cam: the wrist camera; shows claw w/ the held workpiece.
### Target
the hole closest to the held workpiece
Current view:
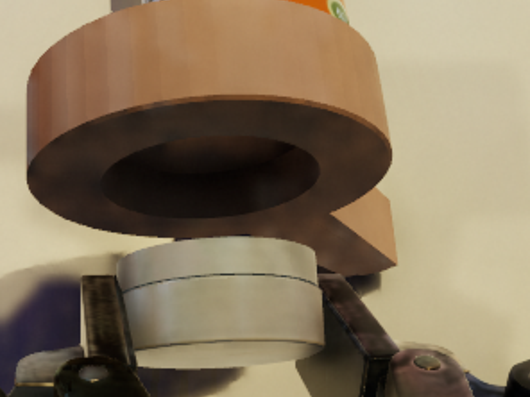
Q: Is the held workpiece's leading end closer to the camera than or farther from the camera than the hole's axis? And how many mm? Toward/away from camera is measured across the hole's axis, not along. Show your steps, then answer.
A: Leading end at (215,263), hole at (210,181)
Gap along the axis ≈ 16.4 mm
Pushed straight in, it lands at (210,182)
Its miss has a component of 0.2 px farther from the camera
Scale that way ≈ 1.88 px/mm
Offset = 0.2 / 1.88 = 0.1 mm
Answer: Farther, 0.1 mm
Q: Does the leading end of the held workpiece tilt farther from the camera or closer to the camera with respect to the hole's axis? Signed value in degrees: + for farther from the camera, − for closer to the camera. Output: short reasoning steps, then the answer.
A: If it were straight, the held workpiece would be seen about 74° from end-on
It's seen about 77° from end-on
Its back end leans 77 - 74 = 3° farther from the camera, so its leading end points closer to the camera
Answer: -3
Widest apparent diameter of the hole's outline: 219 px
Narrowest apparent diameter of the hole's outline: 82 px
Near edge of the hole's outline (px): (207,136)
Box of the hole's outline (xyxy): [100, 135, 320, 218]
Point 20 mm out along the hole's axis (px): (217,280)
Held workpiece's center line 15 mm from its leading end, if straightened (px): (220,340)
